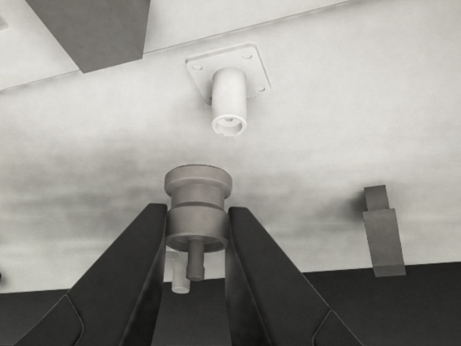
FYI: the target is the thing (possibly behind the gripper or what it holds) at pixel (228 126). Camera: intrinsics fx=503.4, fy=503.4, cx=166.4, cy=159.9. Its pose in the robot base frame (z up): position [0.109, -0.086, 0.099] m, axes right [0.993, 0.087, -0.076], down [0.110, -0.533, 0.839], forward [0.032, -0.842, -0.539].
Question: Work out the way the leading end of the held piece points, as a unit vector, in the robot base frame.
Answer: [-0.03, 0.12, -0.99]
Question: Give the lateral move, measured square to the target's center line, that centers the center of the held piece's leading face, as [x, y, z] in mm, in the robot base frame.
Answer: [6.5, 0.7, 0.0]
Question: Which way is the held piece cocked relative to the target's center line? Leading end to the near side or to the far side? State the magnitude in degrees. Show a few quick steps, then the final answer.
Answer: If it were straight, the held piece would be seen about 59° from end-on
It's seen about 66° from end-on
Its rear end leans 66 - 59 = 7° to the far side, so its leading end points to the near side
So: 7° to the near side
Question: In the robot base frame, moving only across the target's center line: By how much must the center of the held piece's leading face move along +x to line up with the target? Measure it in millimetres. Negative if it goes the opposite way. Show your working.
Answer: Move right ≈ 6.5 mm, along [0.99, 0.15, 0.00]
Move to the far side ≈ 0.2 mm, along [0.15, -0.99, 0.00]
x: 6.5 × 0.99 + 0.2 × 0.15 = 6.5 mm
So: 6.5
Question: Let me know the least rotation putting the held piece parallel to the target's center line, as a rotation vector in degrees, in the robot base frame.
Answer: [-7, -2, 0]
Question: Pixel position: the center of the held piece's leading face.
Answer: (198, 177)
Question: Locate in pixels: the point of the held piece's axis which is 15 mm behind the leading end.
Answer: (196, 244)
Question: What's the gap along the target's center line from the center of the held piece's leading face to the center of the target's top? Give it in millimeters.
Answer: 14.4 mm
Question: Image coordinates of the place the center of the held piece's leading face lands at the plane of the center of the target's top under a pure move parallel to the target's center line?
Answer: (200, 125)
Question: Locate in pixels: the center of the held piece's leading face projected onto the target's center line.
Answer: (228, 179)
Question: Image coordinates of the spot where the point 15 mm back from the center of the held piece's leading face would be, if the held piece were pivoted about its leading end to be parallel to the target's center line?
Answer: (195, 241)
